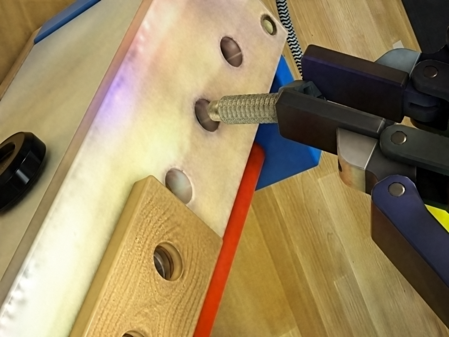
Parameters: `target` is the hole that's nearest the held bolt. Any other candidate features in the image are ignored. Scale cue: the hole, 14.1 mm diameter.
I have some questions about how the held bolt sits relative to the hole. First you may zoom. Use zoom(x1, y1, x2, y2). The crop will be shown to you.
zoom(170, 50, 280, 160)
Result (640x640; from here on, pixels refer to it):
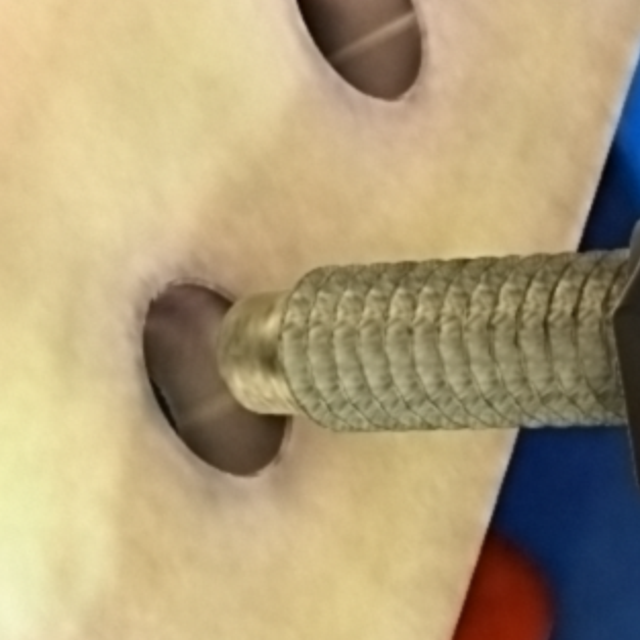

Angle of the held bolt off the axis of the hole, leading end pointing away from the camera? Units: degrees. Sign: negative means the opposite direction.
11

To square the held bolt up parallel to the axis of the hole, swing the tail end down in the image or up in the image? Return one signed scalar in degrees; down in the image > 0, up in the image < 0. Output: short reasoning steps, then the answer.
Leading end at (255, 352)
30 mm back along its center line: (577, 337)
If it were straight, that would be at (584, 189)
The difference has a component of 129.0 px down in the image
At about 15.39 px/mm, that's 129.0 / 15.39 = 8.4 mm
Its tail end leans asin(8.4 / 30) = 16° that way, so its leading end points up in the image
=> -16

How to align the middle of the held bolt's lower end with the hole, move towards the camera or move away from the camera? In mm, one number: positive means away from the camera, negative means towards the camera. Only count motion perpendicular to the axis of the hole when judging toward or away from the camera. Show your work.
Leading end at (255, 352), hole at (218, 377)
Gap along the axis ≈ 4.2 mm
Pushed straight in, it lands at (211, 374)
Its miss has a component of 5.0 px towards the camera
Scale that way ≈ 8.82 px/mm
Offset = 5.0 / 8.82 = 0.6 mm
=> 0.6

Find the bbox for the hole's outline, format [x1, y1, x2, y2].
[145, 281, 289, 473]

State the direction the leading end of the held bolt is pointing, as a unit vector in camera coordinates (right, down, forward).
[-0.70, -0.01, 0.71]
